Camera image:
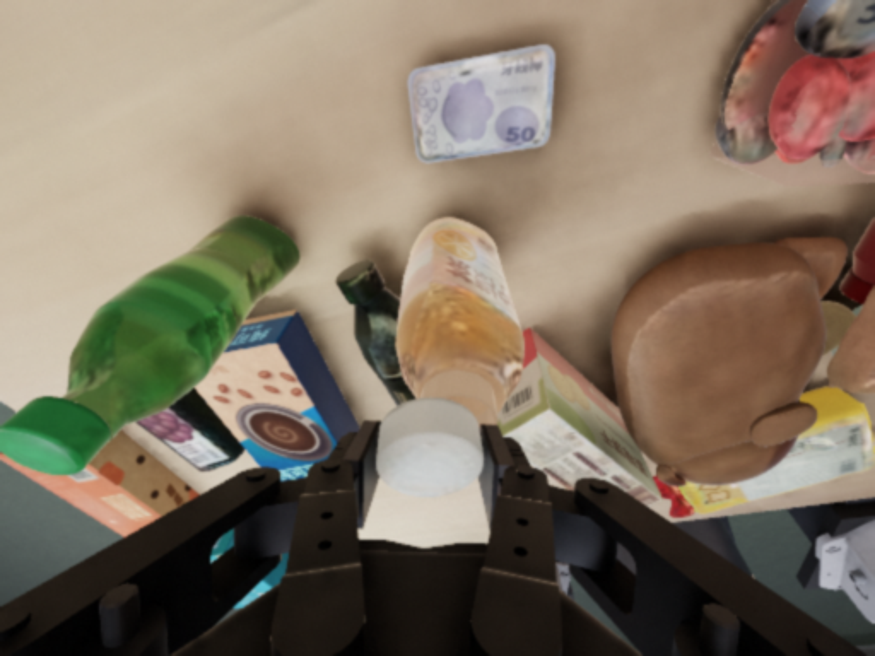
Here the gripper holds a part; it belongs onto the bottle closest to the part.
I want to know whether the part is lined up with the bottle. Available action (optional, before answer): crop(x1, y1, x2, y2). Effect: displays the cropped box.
crop(290, 310, 520, 540)
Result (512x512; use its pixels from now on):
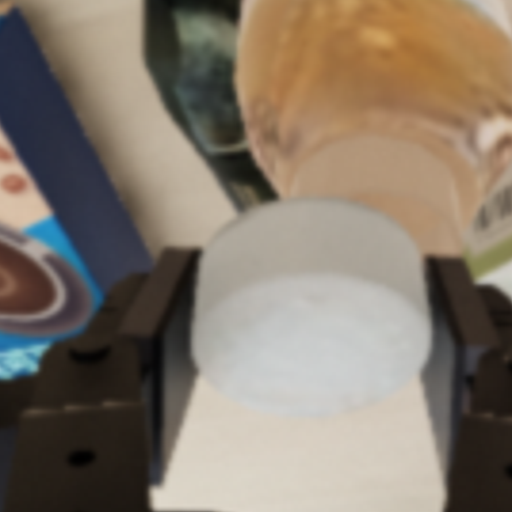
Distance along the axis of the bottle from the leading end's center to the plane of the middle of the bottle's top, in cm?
0.87 cm
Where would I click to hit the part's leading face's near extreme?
x=310, y=192
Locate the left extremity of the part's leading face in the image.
x=198, y=273
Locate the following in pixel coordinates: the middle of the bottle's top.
x=374, y=250
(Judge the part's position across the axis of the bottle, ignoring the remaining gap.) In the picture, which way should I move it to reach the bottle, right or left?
right
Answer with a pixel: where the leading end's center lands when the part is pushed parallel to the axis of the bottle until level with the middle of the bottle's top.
x=312, y=233
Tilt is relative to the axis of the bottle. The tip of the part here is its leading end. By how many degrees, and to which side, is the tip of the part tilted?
5° to the left
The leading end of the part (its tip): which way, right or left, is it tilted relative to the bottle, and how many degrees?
Left, 5°
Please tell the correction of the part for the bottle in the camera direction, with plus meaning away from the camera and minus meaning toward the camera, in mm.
+4.1 mm
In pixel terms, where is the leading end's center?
x=309, y=270
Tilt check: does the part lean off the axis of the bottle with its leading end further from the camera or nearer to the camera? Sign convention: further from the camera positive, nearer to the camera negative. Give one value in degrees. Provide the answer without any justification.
-1
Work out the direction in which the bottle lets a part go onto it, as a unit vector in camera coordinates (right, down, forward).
[0.04, -0.58, 0.81]
